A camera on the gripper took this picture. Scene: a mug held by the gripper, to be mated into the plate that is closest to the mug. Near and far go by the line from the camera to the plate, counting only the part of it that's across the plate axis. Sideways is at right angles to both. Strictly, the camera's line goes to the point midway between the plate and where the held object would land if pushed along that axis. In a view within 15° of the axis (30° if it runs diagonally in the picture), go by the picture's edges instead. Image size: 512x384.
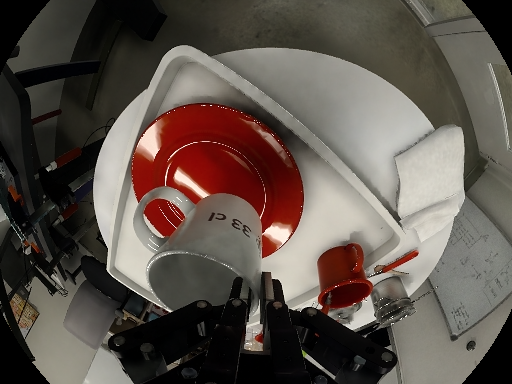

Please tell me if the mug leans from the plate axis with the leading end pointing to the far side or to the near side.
Far side
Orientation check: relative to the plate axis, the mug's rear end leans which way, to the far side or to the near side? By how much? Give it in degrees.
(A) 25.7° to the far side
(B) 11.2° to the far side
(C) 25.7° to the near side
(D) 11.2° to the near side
D
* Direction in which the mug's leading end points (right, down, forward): [0.05, -0.34, 0.94]
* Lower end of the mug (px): [224, 228]
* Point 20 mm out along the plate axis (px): [195, 207]
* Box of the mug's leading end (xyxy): [189, 193, 261, 257]
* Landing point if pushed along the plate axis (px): [235, 200]
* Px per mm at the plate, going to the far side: 0.6
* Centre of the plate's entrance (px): [201, 199]
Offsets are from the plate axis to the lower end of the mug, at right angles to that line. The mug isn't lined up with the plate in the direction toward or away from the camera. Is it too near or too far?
Too near
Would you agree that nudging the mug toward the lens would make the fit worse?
Yes
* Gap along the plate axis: 5.58 cm
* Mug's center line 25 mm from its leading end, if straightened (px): [218, 245]
